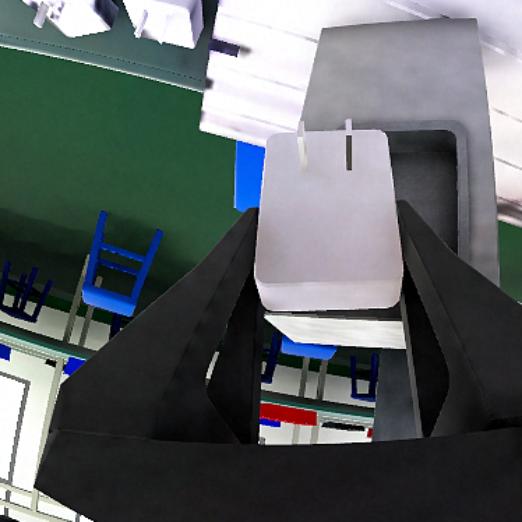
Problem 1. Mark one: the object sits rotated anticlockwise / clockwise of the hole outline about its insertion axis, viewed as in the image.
anticlockwise
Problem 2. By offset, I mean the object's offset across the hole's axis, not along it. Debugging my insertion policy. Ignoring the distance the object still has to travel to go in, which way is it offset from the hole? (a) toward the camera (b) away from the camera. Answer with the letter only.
a
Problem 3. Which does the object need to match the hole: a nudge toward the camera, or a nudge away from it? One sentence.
It needs a nudge away from the camera.
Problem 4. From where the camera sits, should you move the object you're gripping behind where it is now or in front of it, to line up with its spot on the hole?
Behind
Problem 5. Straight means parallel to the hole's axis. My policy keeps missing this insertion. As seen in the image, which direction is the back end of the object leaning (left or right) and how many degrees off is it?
Right, 13 degrees
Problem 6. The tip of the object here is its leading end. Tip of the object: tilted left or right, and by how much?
Left by 13°
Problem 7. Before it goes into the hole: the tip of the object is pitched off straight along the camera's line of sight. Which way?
Toward the lens
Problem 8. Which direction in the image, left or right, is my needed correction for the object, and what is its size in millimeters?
Right, 22.0 mm
